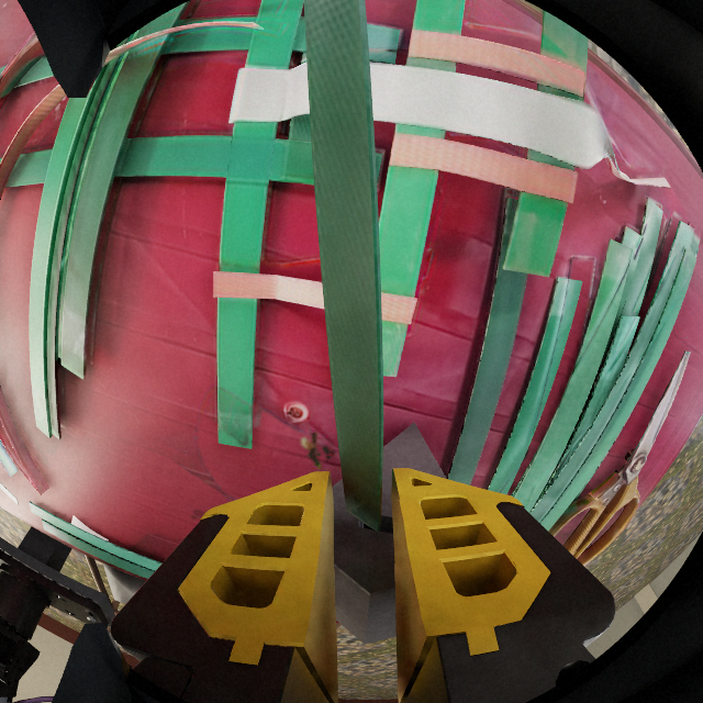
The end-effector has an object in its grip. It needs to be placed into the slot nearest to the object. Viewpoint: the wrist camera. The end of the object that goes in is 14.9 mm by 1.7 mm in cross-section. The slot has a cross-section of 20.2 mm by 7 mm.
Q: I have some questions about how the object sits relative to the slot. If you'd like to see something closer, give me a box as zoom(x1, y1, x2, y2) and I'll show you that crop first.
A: zoom(270, 400, 470, 600)
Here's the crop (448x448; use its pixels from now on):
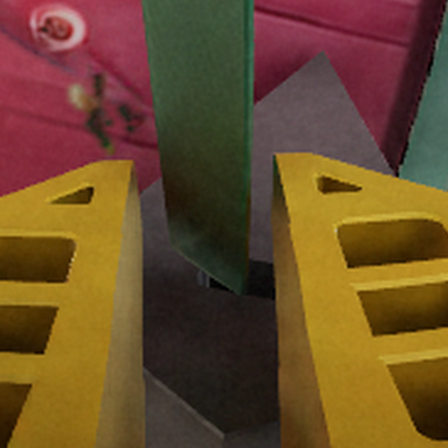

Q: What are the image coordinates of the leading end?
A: (207,270)

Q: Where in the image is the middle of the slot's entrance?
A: (267,280)

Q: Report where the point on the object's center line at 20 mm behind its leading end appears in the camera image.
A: (199,175)

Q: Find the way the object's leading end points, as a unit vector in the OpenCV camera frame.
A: [0.07, 0.88, 0.47]

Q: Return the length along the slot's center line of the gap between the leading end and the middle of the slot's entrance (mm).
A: 7.0 mm

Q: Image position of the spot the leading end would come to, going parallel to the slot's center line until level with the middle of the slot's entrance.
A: (206,300)

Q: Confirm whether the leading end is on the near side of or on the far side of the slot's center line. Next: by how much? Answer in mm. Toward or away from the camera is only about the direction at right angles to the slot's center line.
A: near side, 4.7 mm

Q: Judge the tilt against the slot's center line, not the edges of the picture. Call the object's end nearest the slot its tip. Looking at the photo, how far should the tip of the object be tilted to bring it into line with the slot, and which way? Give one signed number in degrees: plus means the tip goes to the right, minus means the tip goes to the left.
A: -3.9°

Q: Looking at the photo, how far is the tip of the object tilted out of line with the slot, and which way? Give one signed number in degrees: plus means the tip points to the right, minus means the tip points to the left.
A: 3.9°

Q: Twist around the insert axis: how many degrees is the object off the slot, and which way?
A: 30.9°, clockwise

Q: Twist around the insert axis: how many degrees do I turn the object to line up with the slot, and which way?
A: 30.9°, counterclockwise

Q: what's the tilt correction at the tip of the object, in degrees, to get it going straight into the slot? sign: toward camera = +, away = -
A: +5.2°

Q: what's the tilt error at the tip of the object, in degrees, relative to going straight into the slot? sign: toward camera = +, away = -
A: -5.2°

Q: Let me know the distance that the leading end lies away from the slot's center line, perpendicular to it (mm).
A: 9.6 mm
